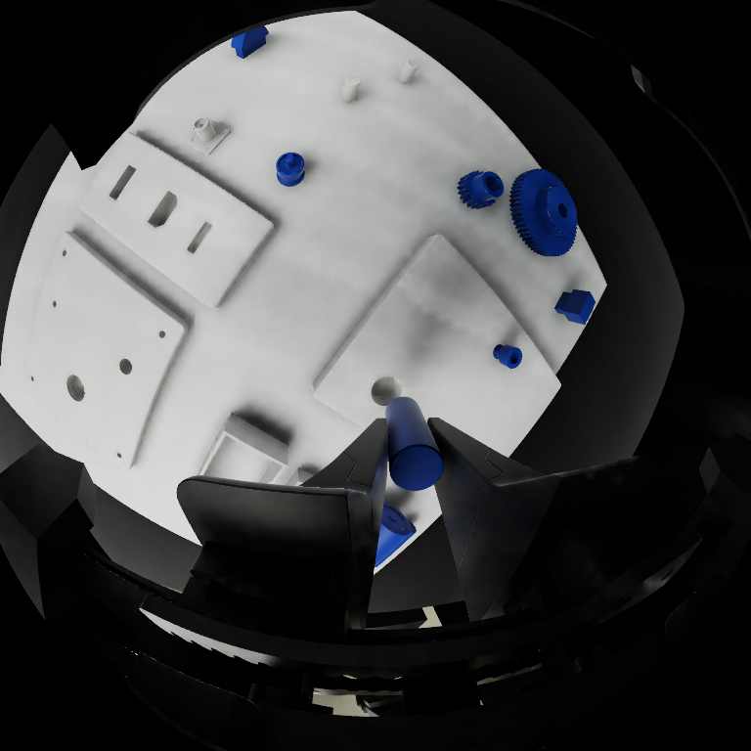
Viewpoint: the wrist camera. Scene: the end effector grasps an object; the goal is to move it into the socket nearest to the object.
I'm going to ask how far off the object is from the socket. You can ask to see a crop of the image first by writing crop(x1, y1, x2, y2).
crop(320, 330, 500, 510)
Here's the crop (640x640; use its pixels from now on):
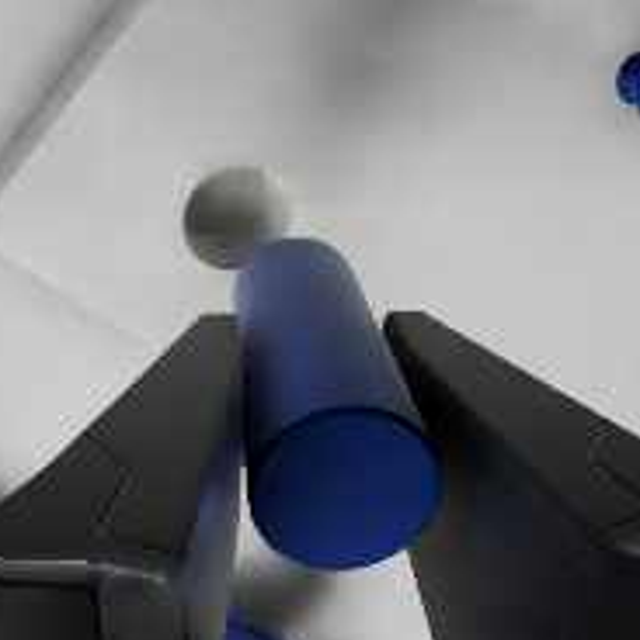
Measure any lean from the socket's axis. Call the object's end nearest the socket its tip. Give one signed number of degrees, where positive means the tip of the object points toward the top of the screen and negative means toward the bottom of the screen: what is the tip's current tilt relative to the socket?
-7
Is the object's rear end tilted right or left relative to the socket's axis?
Left
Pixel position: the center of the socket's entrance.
(238, 218)
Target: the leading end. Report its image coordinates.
(295, 296)
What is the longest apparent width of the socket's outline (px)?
114
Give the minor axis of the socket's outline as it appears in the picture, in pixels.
100
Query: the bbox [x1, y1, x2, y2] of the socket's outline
[183, 164, 292, 269]
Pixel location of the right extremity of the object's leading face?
(358, 294)
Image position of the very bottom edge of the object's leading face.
(293, 355)
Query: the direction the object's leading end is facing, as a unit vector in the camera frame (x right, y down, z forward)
[0.01, -0.20, 0.98]
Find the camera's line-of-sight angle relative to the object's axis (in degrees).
20
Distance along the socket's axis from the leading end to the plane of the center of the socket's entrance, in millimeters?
25.0 mm
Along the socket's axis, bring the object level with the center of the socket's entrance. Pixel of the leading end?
(238, 223)
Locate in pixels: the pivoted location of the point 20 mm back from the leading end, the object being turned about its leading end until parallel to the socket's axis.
(357, 375)
